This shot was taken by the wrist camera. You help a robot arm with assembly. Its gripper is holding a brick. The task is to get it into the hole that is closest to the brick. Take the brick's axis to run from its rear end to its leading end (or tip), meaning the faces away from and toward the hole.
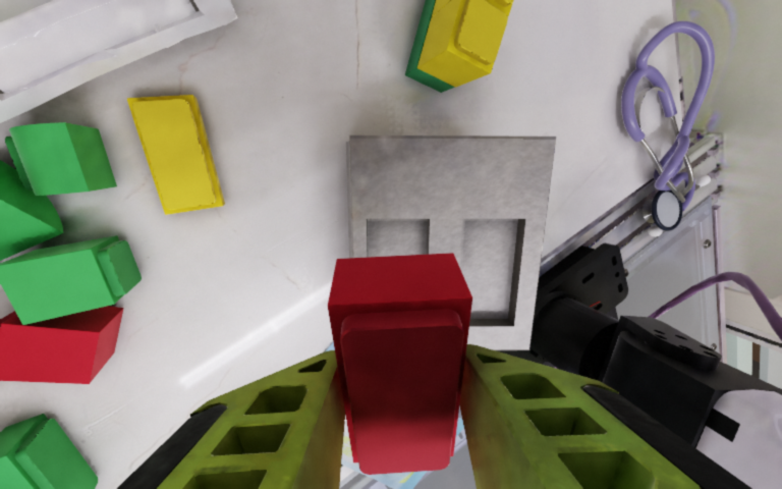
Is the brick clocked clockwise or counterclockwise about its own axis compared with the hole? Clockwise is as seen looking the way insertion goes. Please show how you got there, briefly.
Across its leading end, its midline runs from [347, 344] to [447, 338]
Matched to the hole, that would run from [347, 342] to [447, 339]
So it's rolled about 2° counterclockwise
Answer: counterclockwise

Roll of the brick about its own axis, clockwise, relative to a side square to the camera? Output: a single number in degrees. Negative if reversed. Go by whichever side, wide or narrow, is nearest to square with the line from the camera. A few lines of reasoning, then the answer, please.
Across its leading end, its midline runs from [347, 344] to [447, 338]
Square to the camera, that would run from [348, 345] to [447, 336]
So it's rolled about 2° clockwise
Answer: +2

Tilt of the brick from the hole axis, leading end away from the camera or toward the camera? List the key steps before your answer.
If it were straight, the brick would be seen about 31° from end-on
It's seen about 46° from end-on
Its rear end leans 46 - 31 = 15° away from the camera, so its leading end points toward the camera
Answer: toward

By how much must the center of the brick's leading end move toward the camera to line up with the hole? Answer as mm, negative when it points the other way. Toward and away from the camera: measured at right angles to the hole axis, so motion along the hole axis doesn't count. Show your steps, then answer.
Leading end at [397, 341], hole at [397, 275]
Gap along the axis ≈ 88.0 mm
Pushed straight in, it lands at [392, 260]
Its miss has a component of 15.7 px toward the camera
Scale that way ≈ 1.6 px/mm
Offset = 15.7 / 1.6 = 9.8 mm
Answer: -9.8

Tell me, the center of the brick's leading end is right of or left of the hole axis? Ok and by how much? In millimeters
left, 2.4 mm

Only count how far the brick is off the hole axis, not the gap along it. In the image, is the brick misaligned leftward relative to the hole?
Yes
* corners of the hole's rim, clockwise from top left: [366, 218], [429, 218], [426, 326], [368, 327]
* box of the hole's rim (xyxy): [366, 218, 429, 327]
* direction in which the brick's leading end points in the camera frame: [-0.05, -0.49, 0.87]
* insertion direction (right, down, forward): [-0.02, -0.25, 0.97]
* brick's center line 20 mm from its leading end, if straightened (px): [400, 383]
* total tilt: 15°
